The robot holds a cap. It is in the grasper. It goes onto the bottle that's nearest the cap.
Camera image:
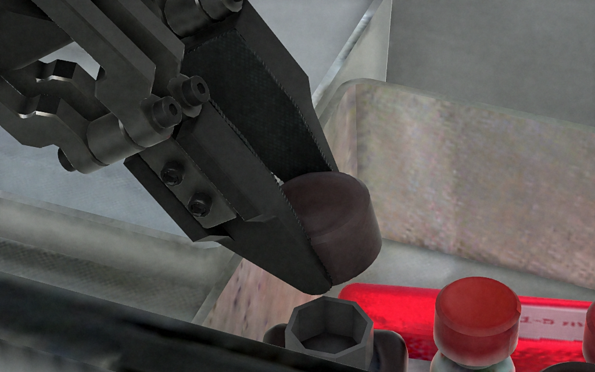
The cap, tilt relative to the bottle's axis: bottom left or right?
right
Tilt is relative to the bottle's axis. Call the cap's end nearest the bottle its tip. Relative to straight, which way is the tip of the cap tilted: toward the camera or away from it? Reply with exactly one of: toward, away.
toward
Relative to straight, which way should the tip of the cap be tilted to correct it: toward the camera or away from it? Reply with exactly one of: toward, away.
away
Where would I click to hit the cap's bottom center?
(327, 251)
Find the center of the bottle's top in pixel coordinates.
(329, 326)
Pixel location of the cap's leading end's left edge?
(273, 262)
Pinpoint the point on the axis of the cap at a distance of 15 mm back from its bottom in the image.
(312, 205)
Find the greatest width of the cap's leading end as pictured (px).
112 px
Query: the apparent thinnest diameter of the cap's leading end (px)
70 px
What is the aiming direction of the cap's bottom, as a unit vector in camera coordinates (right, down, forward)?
[0.25, 0.76, 0.60]
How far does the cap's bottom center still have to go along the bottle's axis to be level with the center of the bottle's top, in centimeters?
2.52 cm
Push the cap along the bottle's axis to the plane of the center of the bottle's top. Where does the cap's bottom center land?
(328, 325)
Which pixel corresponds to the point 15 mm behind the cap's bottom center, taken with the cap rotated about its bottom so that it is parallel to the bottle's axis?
(327, 205)
